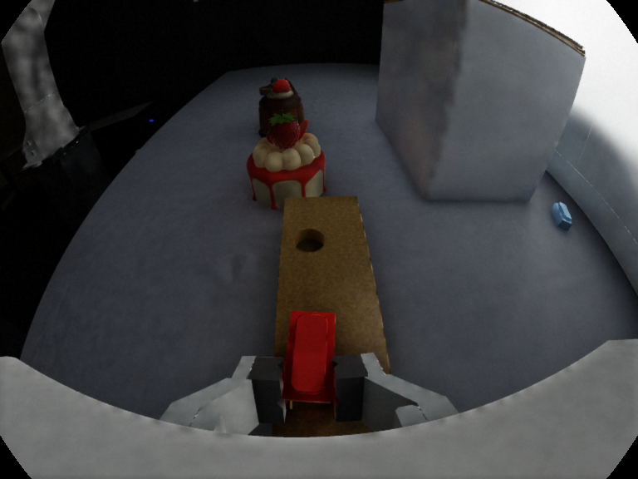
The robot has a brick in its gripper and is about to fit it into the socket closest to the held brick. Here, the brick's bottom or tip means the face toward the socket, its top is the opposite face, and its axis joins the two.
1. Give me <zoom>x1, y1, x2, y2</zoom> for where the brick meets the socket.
<zoom>230, 280, 400, 450</zoom>
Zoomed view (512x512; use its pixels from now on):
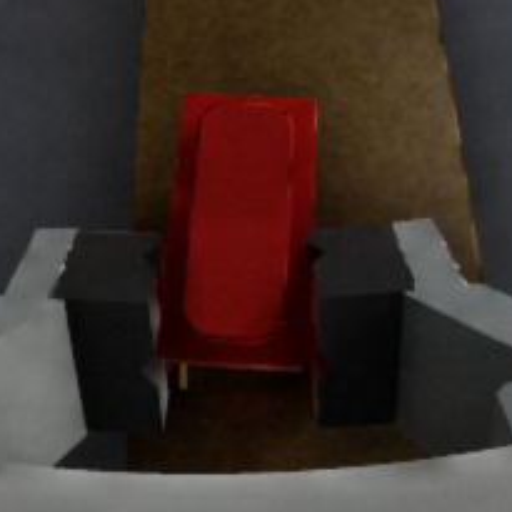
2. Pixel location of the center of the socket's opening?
(245, 269)
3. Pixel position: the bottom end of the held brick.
(242, 242)
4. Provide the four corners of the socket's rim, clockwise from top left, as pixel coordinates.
(181, 159), (304, 155), (318, 385), (179, 389)
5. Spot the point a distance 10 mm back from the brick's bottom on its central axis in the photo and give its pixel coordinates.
(240, 224)
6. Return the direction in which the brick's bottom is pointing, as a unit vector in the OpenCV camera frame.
[0.00, 0.62, 0.79]
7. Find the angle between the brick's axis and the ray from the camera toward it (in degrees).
11
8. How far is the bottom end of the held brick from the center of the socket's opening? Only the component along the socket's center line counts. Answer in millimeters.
Can't tell exactly from nearly end-on: roughly 9 to 21 mm. A look from the side would help.
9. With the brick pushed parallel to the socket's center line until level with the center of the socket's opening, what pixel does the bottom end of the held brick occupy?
(246, 263)
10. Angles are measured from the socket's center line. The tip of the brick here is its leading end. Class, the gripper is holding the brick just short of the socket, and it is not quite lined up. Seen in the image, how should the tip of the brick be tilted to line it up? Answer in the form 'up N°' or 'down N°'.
down 4°
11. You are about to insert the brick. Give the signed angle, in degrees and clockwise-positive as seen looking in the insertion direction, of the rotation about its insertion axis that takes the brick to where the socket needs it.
-5°
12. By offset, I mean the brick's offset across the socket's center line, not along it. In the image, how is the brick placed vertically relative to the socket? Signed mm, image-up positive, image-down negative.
+0.9 mm
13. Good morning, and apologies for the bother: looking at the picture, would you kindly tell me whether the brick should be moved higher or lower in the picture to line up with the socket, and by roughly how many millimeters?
Lower, by 0.9 mm
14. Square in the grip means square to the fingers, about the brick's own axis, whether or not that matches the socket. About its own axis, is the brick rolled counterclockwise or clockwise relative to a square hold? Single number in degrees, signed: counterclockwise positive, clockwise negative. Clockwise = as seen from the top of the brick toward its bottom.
-6
